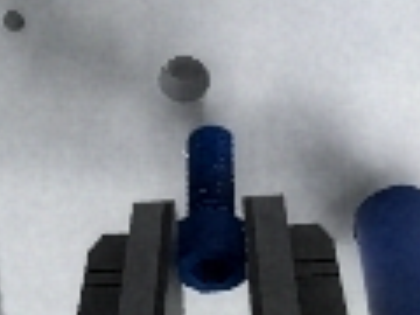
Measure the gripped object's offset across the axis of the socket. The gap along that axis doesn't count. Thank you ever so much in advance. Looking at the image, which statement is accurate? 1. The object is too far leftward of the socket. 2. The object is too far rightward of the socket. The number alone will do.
2

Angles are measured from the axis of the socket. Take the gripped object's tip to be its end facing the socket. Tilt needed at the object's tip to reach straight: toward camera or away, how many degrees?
Away, 21°

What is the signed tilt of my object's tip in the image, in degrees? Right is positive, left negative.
-3°

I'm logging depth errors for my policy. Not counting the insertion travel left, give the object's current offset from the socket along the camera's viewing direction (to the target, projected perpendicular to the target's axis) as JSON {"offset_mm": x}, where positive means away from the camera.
{"offset_mm": 8}

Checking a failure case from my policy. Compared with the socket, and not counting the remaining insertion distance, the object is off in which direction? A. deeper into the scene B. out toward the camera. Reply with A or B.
A

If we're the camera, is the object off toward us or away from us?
away from us
